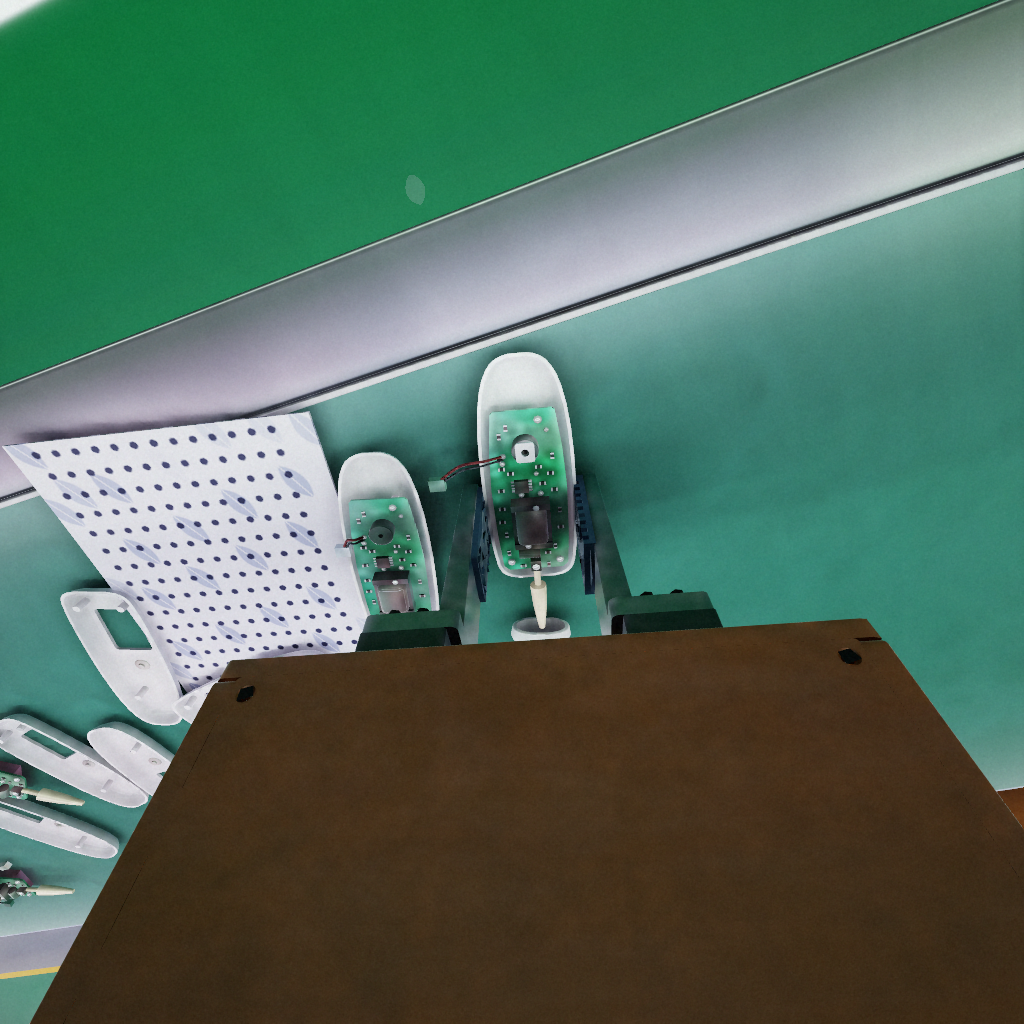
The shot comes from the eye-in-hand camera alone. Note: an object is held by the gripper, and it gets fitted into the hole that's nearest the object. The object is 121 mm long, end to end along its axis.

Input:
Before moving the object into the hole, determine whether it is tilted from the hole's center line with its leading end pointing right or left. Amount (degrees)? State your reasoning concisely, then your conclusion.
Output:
Leading end at [542, 626]
50 mm back along its center line: [533, 535]
If it were straight, that would be at [543, 534]
The difference has a component of 9.9 px left
At about 2.51 px/mm, that's 9.9 / 2.51 = 3.9 mm
Its tail end leans asin(3.9 / 50) = 4° that way, so its leading end points right
Answer: 4 degrees right

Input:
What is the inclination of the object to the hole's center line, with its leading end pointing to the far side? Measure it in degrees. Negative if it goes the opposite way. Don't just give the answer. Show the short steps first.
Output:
Leading end at [542, 626]
50 mm back along its center line: [533, 535]
If it were straight, that would be at [543, 534]
The difference has a component of 0.7 px to the near side
At about 1.39 px/mm, that's 0.7 / 1.39 = 0.5 mm
Its tail end leans asin(0.5 / 50) = 1° that way, so its leading end points to the far side
Answer: 1

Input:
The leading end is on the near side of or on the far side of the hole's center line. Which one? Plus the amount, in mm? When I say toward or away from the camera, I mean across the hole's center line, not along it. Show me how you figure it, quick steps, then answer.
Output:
Leading end at [542, 626], hole at [540, 625]
Gap along the axis ≈ 0.7 mm
Pushed straight in, it lands at [542, 627]
Its miss has a component of 2.5 px to the near side
Scale that way ≈ 1.57 px/mm
Offset = 2.5 / 1.57 = 1.6 mm
Answer: 1.6 mm to the near side

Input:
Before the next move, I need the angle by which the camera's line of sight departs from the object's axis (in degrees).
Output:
46

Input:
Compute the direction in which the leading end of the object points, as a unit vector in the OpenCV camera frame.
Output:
[0.10, 0.85, 0.52]

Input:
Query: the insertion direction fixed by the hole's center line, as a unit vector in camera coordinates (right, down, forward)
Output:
[0.02, 0.86, 0.52]

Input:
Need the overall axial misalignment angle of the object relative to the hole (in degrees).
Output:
5
